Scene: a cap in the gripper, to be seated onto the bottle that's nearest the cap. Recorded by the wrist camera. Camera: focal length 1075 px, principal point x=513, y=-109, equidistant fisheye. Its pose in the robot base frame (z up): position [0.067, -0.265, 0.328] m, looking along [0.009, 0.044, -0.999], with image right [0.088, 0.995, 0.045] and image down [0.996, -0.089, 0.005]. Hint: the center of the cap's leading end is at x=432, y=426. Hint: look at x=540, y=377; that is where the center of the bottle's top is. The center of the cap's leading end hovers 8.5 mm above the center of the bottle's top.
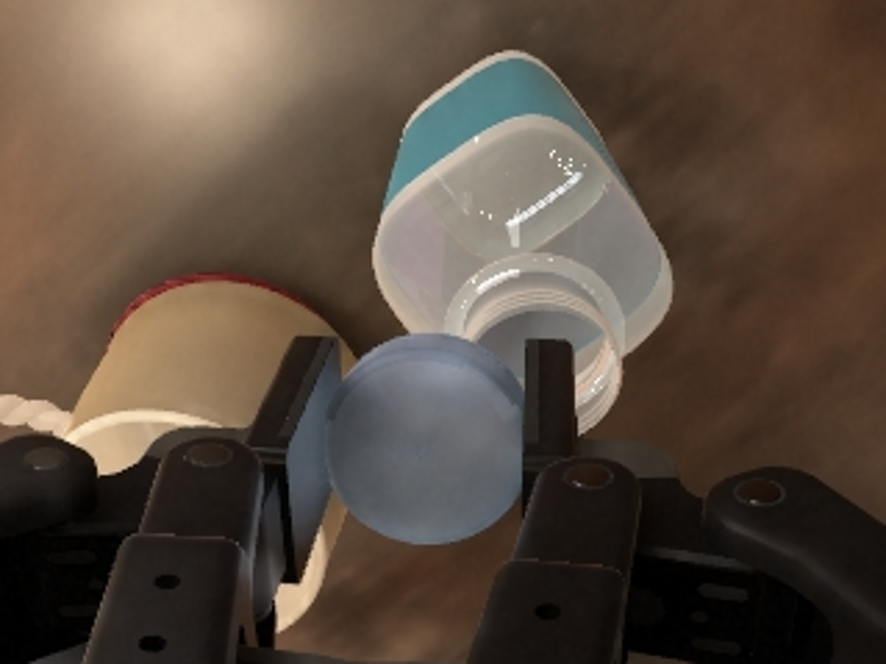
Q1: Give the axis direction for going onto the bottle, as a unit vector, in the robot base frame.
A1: [0.00, 0.00, -1.00]
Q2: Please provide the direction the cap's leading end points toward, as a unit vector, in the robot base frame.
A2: [0.28, 0.02, -0.96]
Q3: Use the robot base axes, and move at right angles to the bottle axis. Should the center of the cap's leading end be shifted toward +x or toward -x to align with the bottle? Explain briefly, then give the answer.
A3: Move to the right ≈ 17.6 mm, along [0.05, 1.00, 0.00]
Move away from the viewer ≈ -3.8 mm, along [1.00, -0.05, 0.00]
x: 17.6 × 0.05 + -3.8 × 1.0 = -2.9 mm
So: -x
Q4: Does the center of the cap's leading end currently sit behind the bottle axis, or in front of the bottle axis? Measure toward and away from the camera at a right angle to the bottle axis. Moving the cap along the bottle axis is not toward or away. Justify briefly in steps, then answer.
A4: Leading end at x=432, y=426, bottle at x=540, y=377
Gap along the axis ≈ 8.5 mm
Pushed straight on, it lands at x=433, y=402
Its miss has a component of 20.1 px away from the viewer
Scale that way ≈ 5.32 px/mm
Offset = 20.1 / 5.32 = 3.8 mm
So: Behind
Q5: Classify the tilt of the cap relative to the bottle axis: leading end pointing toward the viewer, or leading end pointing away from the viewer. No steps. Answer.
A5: Away
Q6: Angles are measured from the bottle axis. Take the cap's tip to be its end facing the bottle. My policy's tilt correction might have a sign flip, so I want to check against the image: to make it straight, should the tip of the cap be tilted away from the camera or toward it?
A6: The tip should be tilted toward the camera.
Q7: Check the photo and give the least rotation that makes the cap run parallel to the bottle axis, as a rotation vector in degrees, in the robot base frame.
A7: [-1, 16, 0]
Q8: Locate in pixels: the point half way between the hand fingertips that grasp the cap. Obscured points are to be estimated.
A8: x=432, y=394
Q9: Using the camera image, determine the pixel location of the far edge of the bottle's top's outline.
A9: x=543, y=447
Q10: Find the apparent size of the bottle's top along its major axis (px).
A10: 166
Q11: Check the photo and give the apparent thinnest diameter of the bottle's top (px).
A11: 143
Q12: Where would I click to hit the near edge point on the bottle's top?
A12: x=538, y=303
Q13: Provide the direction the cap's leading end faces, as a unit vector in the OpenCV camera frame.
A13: [0.00, 0.27, 0.96]
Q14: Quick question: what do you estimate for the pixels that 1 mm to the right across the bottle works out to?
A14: 6.2
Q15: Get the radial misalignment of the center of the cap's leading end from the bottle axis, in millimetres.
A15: 18.0
